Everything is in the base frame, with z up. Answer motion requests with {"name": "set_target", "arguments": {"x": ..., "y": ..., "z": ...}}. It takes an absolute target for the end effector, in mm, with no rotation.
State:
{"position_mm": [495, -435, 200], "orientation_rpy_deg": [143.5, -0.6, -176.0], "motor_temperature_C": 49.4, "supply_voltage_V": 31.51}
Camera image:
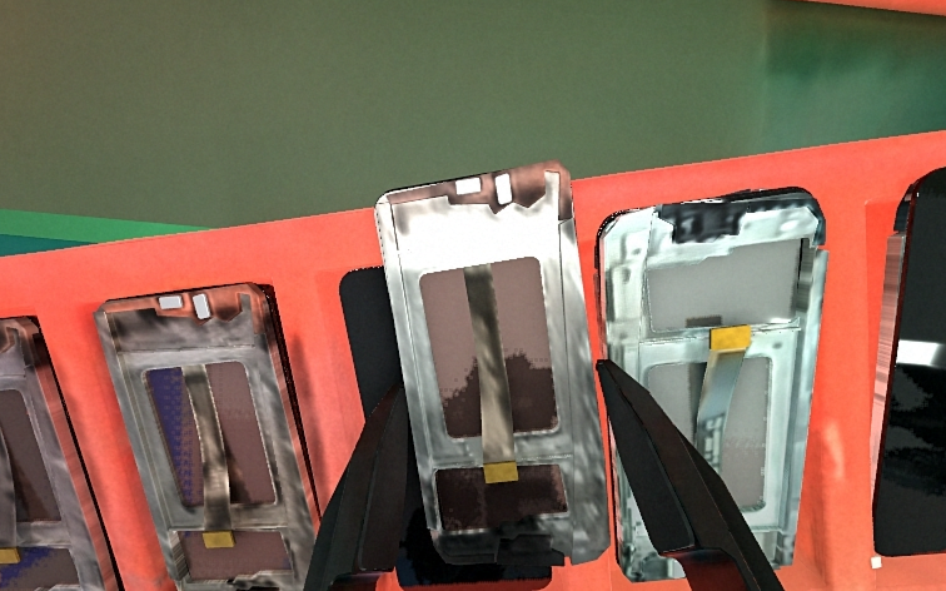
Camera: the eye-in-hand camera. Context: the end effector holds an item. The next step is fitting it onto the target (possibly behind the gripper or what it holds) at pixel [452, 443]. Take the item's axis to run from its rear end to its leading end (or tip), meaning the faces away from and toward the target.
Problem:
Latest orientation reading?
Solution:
[143.5, -0.6, -176.0]

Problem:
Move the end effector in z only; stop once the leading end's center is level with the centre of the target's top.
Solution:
{"name": "set_target", "arguments": {"x": 495, "y": -435, "z": 197}}

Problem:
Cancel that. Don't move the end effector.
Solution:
{"name": "set_target", "arguments": {"x": 495, "y": -435, "z": 200}}
